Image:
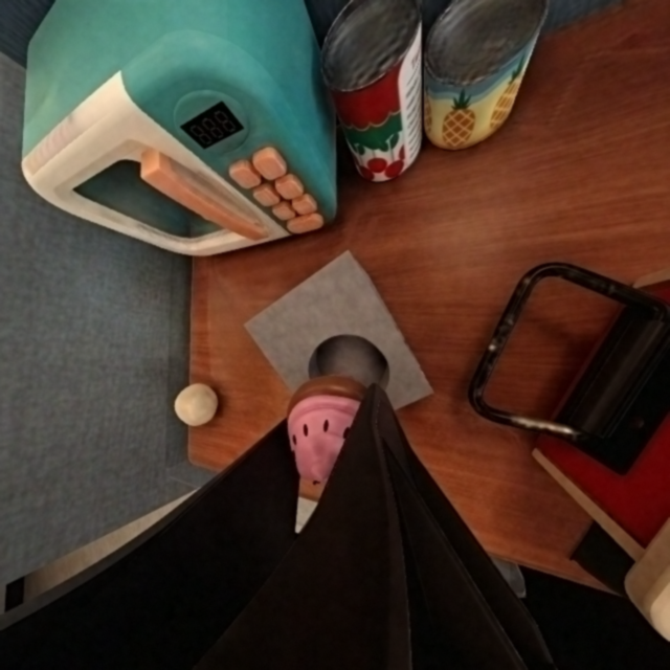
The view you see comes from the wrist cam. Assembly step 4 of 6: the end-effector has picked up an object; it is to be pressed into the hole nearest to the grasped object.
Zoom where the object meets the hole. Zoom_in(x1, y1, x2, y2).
zoom_in(270, 310, 490, 530)
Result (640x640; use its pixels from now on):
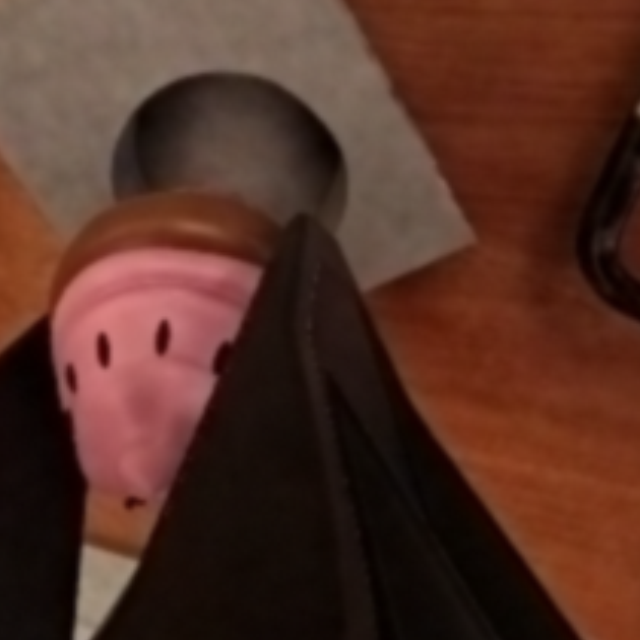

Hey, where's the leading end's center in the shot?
x=213, y=238

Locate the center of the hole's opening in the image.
x=225, y=186

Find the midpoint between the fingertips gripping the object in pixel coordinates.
x=180, y=276

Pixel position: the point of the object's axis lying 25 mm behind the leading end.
x=191, y=330

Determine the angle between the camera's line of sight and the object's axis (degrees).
39

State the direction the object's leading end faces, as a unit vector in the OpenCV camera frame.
[0.18, -0.39, 0.90]

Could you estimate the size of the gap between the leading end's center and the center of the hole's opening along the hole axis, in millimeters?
13.5

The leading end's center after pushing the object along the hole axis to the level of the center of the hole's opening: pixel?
x=220, y=209

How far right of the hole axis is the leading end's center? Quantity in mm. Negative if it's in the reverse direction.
-0.1

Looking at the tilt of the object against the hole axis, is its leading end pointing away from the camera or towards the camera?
towards

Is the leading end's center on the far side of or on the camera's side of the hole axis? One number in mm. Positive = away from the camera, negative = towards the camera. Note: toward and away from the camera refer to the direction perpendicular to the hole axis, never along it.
5.8
